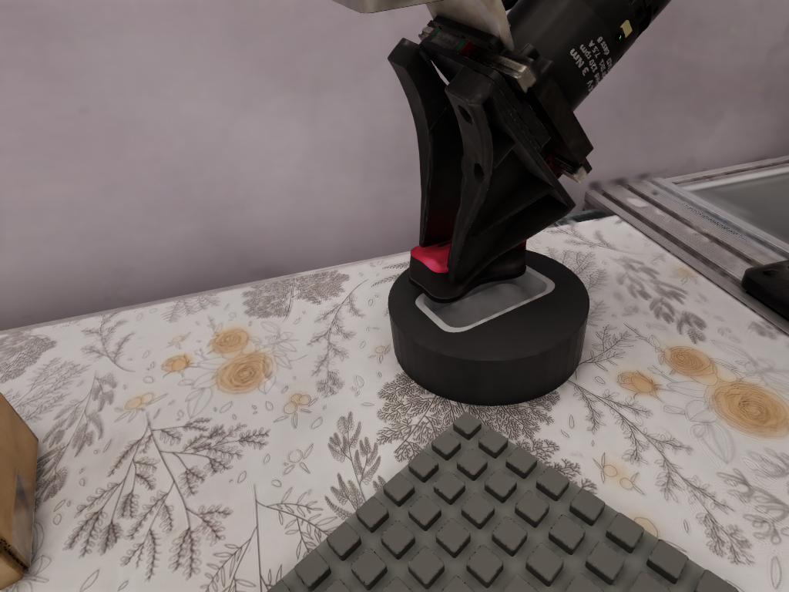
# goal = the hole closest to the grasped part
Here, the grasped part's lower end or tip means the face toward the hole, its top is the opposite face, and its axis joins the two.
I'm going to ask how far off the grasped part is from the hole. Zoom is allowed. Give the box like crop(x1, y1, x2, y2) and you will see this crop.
crop(300, 160, 560, 420)
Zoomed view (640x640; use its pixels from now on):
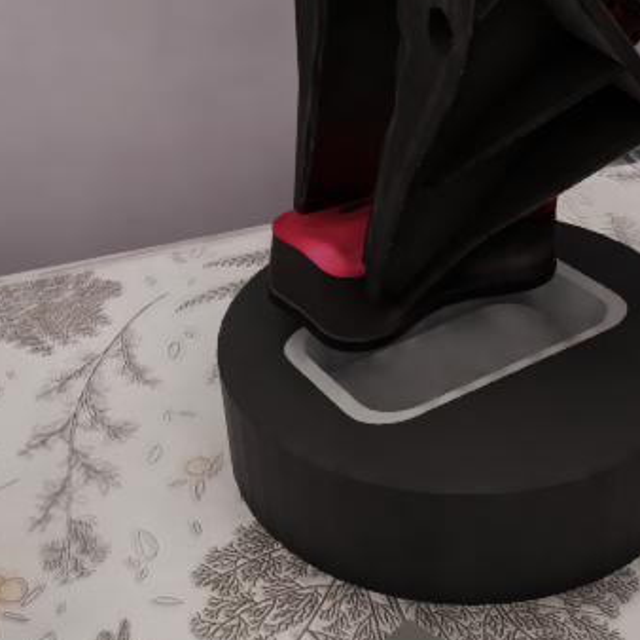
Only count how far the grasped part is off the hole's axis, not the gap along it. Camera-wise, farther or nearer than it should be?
Farther
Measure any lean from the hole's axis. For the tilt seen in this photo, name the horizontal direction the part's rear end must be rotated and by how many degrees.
Left, 5.0°
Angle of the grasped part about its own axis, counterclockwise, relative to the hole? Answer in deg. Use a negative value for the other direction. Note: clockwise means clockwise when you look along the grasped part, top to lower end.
3.4
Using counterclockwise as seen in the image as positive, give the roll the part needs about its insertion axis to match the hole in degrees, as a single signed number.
-3.4
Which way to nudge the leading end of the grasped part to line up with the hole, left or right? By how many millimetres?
right, 11.3 mm
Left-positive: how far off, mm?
11.3 mm
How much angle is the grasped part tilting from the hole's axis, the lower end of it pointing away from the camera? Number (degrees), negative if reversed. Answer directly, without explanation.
-1.8
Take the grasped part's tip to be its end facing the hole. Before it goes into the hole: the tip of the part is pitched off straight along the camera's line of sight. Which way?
Toward the lens
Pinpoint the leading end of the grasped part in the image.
[412, 282]
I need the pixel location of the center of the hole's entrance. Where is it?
[455, 326]
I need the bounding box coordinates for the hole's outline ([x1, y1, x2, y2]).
[288, 245, 624, 424]
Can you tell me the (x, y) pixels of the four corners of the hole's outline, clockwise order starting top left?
[288, 339], [515, 245], [624, 313], [381, 424]
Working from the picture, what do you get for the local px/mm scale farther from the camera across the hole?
2.2
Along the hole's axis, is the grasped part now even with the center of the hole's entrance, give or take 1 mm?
no
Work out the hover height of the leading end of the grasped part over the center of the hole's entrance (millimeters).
8.6 mm
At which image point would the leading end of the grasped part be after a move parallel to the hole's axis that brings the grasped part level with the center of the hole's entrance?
[412, 309]
